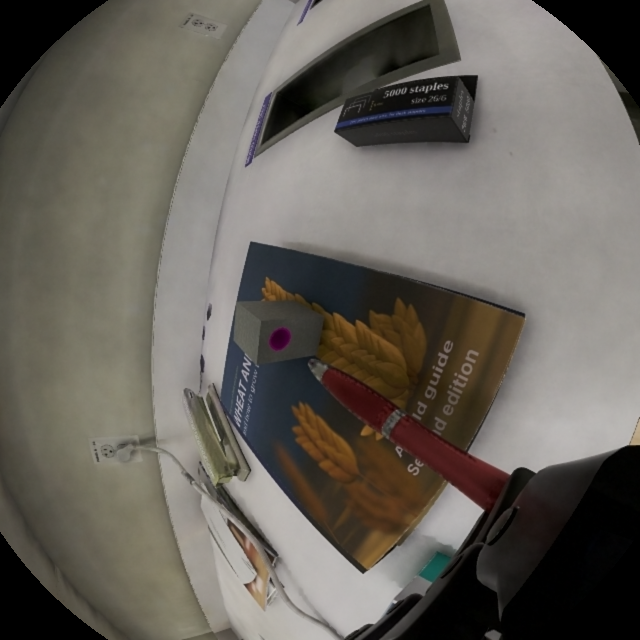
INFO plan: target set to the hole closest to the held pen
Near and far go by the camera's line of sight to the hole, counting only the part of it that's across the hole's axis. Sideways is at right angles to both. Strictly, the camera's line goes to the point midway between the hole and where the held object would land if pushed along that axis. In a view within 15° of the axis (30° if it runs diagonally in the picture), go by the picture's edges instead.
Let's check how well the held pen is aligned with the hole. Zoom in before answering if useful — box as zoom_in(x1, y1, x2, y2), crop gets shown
zoom_in(260, 300, 390, 430)
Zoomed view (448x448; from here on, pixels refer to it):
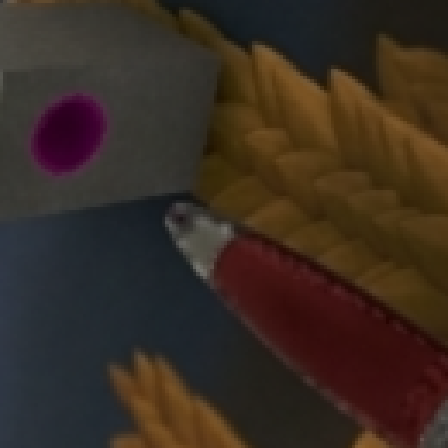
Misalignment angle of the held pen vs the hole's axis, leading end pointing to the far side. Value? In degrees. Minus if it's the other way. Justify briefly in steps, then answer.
If it were straight, the held pen would be seen about 48° from end-on
It's seen about 44° from end-on
Its rear end leans 48 - 44 = 4° to the near side, so its leading end points to the far side
Answer: 4
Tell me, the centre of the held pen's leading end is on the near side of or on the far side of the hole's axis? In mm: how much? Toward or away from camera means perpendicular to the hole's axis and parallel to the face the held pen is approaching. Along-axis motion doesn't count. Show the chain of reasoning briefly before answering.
Leading end at [176, 215], hole at [69, 135]
Gap along the axis ≈ 25.1 mm
Pushed straight in, it lands at [84, 144]
Its miss has a component of 17.7 px to the far side
Scale that way ≈ 4.75 px/mm
Offset = 17.7 / 4.75 = 3.7 mm
Answer: 3.7 mm to the far side
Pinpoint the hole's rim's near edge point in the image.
[47, 117]
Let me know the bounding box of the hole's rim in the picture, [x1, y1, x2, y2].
[38, 102, 99, 167]
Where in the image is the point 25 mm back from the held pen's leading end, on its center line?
[288, 300]
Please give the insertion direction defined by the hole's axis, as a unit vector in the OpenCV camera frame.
[-0.62, -0.34, 0.71]
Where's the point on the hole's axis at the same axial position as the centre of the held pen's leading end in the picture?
[160, 205]
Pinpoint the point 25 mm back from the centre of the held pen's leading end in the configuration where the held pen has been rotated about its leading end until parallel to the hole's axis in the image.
[295, 303]
